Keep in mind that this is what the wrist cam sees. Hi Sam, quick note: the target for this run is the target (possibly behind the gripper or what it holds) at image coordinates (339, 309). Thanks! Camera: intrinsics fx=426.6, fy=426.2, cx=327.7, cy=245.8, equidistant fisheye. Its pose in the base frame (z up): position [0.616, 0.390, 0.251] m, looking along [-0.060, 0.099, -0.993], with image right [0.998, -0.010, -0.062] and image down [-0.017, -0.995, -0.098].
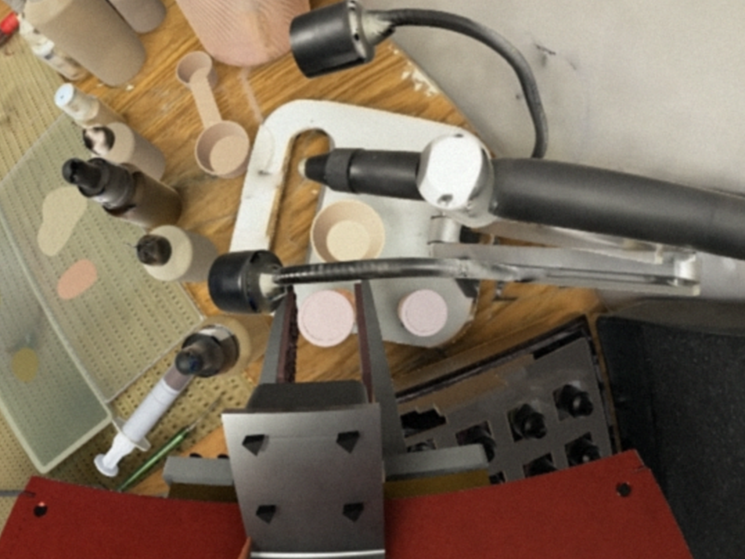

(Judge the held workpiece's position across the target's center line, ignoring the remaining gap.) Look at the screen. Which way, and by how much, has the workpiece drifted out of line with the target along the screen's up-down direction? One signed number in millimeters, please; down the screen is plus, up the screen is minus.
+2.4 mm

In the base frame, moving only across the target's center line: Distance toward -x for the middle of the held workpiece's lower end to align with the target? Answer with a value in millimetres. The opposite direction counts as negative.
-4.3

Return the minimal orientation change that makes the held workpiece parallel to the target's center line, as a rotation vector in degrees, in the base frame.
[8, 0, 0]

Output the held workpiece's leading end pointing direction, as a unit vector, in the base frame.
[0.00, -0.15, -0.99]

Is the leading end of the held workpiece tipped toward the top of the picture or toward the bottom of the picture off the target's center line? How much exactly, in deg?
Can't tell exactly from this view: somewhere between 3° down and 32° down. I'd look again from closer, or from another side.

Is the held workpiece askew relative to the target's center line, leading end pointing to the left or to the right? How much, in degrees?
Unclear from this view: probably between 24° left and 5° right. I'd look again from closer, or from another side.

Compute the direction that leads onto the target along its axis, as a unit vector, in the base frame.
[0.00, 0.00, -1.00]

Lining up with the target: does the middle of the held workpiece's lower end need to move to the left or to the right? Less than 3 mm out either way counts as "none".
right

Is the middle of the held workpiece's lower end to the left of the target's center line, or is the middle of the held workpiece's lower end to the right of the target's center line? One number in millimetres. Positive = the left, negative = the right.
4.3
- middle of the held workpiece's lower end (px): (326, 318)
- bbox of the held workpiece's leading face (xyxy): [298, 291, 354, 346]
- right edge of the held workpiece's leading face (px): (354, 318)
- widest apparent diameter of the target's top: 44 px
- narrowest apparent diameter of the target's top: 42 px
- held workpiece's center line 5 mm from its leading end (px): (325, 317)
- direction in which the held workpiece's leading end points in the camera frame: [0.06, 0.24, 0.97]

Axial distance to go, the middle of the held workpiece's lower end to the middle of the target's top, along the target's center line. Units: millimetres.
Hard to tell from nearly end-on: probably 18 to 41 mm. A look from the side would settle it.
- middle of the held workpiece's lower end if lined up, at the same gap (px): (336, 313)
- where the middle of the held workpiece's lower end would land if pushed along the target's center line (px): (330, 314)
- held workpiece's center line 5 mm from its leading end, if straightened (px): (325, 319)
